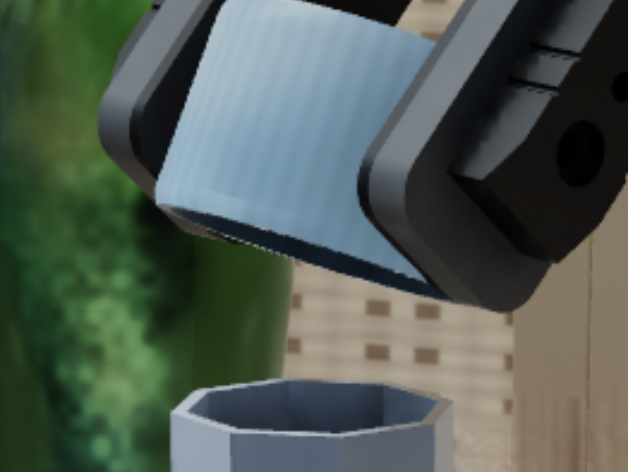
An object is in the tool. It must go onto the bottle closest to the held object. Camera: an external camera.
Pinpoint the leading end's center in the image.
(314, 255)

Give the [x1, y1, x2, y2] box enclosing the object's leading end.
[150, 201, 476, 307]

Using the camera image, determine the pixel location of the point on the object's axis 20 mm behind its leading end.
(375, 63)

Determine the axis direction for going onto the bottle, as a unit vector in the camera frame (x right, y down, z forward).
[-0.01, 0.98, 0.19]

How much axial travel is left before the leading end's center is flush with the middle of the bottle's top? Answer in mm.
15 mm

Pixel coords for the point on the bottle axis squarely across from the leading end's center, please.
(312, 254)

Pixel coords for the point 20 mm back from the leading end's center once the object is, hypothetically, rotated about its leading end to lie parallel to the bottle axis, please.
(314, 54)

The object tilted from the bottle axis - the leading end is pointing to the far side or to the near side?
Near side

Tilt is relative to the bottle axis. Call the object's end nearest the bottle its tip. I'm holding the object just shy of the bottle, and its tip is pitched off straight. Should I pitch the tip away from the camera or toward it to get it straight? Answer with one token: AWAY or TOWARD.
AWAY

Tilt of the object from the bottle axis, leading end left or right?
Left

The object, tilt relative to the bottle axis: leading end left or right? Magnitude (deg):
Left, 18°
